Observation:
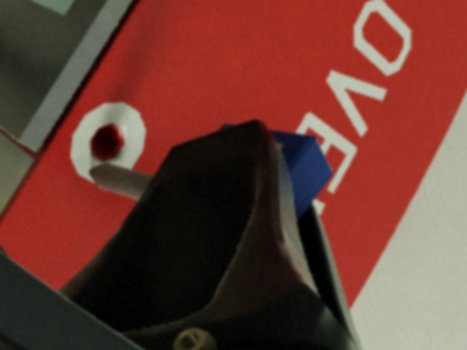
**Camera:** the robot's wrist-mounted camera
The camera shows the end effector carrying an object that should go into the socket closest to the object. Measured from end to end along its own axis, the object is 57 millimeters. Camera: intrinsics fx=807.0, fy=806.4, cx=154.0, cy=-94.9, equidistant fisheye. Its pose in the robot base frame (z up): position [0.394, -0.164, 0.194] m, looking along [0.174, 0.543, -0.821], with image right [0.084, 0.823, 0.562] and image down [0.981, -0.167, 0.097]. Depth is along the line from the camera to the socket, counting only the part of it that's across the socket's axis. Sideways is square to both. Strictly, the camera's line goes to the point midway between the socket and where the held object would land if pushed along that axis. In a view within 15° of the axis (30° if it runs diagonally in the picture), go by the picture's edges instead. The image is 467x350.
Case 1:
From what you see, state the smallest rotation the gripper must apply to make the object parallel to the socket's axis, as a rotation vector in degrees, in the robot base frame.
[6, 10, 0]
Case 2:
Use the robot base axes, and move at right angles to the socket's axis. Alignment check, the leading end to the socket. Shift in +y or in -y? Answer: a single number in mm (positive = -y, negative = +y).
-5.8
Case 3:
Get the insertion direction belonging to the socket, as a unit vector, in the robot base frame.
[0.00, 0.00, -1.00]
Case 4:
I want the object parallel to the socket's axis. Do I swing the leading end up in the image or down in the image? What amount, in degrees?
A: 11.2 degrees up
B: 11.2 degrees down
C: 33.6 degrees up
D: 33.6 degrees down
A
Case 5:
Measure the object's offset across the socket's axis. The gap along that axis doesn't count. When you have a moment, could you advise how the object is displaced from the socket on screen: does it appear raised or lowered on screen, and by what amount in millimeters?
Lowered, 7.8 mm
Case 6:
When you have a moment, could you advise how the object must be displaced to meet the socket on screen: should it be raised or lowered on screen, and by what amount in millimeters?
Raised, 7.8 mm
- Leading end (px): (92, 171)
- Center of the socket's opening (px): (108, 143)
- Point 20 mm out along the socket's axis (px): (157, 173)
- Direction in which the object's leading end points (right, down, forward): [-0.63, 0.09, 0.78]
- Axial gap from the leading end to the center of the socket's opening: 1.0 mm
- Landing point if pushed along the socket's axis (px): (89, 170)
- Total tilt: 11.6 degrees
